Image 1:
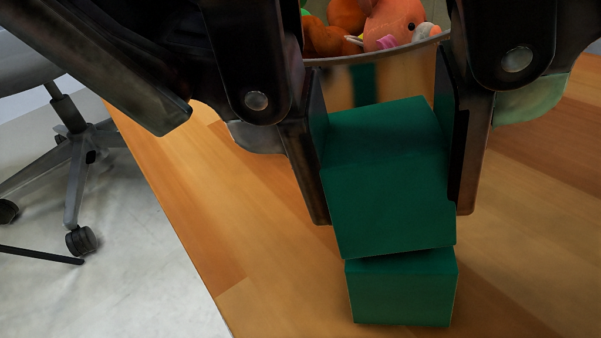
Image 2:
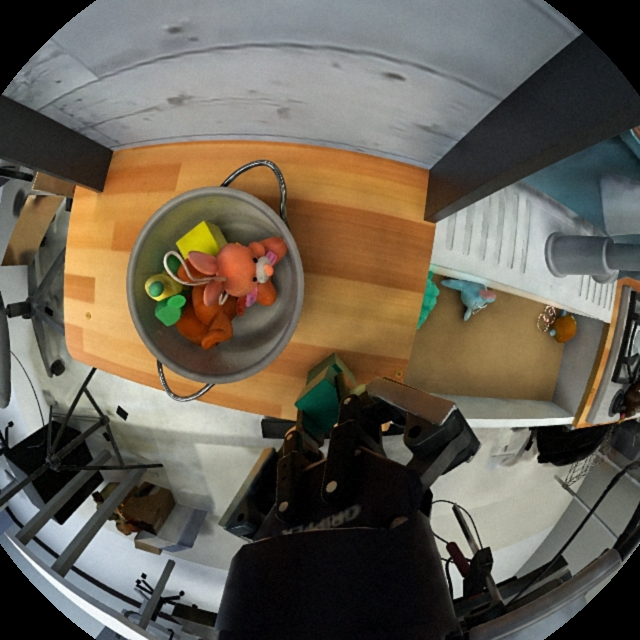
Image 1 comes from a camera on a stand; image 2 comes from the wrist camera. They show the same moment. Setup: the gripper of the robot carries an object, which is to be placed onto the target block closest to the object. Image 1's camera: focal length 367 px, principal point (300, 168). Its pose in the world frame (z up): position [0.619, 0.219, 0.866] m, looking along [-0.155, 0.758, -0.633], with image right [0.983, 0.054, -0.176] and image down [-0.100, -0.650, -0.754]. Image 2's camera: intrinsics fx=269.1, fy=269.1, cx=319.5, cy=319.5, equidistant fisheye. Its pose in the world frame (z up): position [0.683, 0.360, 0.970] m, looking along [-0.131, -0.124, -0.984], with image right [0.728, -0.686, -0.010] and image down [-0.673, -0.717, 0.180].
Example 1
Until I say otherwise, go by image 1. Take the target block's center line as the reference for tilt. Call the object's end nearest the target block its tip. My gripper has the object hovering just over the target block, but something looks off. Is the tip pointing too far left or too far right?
Too far right.
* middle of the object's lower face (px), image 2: (329, 390)
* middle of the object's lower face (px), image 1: (389, 216)
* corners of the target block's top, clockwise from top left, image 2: (305, 385), (336, 363), (358, 390), (328, 411)

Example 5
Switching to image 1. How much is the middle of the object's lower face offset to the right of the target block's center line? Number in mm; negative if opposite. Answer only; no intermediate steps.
-2.0

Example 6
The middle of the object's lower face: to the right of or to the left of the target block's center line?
left
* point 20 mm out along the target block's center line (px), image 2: (333, 400)

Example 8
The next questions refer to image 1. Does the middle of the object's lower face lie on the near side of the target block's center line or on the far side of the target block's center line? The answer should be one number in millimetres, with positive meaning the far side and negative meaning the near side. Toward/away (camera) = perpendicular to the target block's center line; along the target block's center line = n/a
1.6

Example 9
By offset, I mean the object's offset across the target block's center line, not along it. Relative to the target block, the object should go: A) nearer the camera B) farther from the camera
A

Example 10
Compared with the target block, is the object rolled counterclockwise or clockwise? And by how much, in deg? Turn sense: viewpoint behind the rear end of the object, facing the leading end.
counterclockwise, 7°

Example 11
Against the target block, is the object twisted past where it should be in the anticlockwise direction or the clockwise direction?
anticlockwise
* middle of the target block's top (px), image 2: (332, 388)
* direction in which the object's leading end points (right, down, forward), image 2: [0.14, -0.14, 0.98]
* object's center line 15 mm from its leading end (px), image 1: (383, 174)
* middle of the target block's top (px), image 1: (396, 229)
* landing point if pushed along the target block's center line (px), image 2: (329, 388)
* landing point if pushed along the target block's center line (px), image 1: (389, 225)

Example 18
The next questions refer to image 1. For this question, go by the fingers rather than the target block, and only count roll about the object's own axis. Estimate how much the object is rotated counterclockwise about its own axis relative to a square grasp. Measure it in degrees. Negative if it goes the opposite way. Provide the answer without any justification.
6
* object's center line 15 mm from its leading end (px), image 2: (326, 398)
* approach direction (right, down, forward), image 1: [0.18, 0.75, 0.63]
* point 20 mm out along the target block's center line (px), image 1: (395, 178)

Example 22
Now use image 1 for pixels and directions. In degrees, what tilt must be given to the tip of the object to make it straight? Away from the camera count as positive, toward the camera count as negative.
+6°

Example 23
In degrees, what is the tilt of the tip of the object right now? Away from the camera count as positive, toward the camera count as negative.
-6°
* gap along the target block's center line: 3.9 mm

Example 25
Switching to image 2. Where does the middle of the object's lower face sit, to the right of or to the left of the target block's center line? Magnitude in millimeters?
left, 2.5 mm

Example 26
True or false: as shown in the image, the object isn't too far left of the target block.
False
